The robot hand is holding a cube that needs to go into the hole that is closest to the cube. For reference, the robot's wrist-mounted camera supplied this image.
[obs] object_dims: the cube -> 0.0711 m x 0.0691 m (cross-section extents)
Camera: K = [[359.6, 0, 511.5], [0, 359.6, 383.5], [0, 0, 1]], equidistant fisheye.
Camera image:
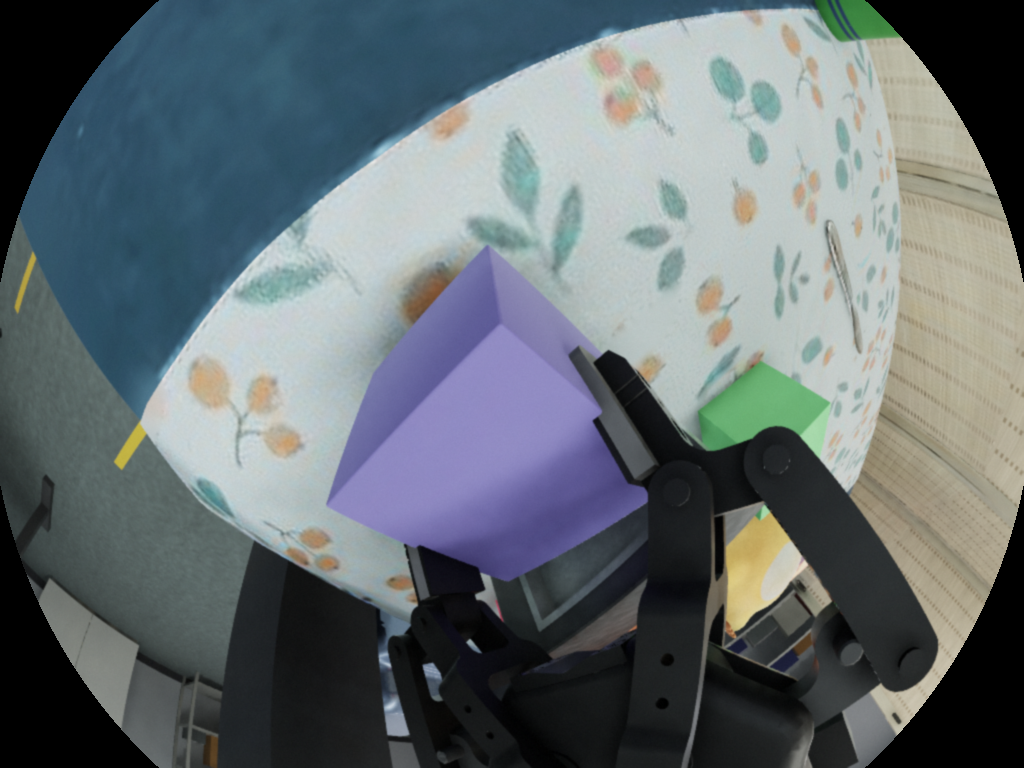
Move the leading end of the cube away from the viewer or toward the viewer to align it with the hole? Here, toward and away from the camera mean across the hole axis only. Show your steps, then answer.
Leading end at (564, 465), hole at (568, 499)
Gap along the axis ≈ 10.6 mm
Pushed straight in, it lands at (582, 473)
Its miss has a component of 3.2 px toward the viewer
Scale that way ≈ 1.69 px/mm
Offset = 3.2 / 1.69 = 1.9 mm
So: away
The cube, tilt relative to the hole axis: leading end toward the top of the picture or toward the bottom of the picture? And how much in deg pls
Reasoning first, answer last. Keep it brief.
Leading end at (564, 465)
50 mm back along its center line: (463, 396)
If it were straight, that would be at (452, 415)
The difference has a component of 21.2 px toward the top of the picture
At about 3.17 px/mm, that's 21.2 / 3.17 = 6.7 mm
Its tail end leans asin(6.7 / 50) = 8° that way, so its leading end points toward the bottom of the picture
So: down, 8°
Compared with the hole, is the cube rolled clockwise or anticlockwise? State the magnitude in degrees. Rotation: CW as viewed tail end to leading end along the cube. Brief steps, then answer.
Across its leading end, its midline runs from (500, 509) to (638, 409)
Matched to the hole, that would run from (503, 522) to (630, 398)
So it's rolled about 12° clockwise
So: clockwise, 12°
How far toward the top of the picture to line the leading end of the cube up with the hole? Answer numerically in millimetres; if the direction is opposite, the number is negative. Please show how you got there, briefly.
Leading end at (564, 465), hole at (568, 499)
Gap along the axis ≈ 10.6 mm
Pushed straight in, it lands at (582, 473)
Its miss has a component of 30.1 px toward the top of the picture
Scale that way ≈ 2.47 px/mm
Offset = 30.1 / 2.47 = 12.2 mm
So: -12.2
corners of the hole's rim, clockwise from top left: (587, 390), (680, 491), (542, 620), (498, 501)
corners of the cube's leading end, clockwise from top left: (495, 453), (608, 360), (678, 481), (507, 582)
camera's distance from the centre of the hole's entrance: 14.8 cm
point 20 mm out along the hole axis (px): (531, 486)
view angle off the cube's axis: 49°
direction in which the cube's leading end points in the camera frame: [0.71, 0.55, 0.45]
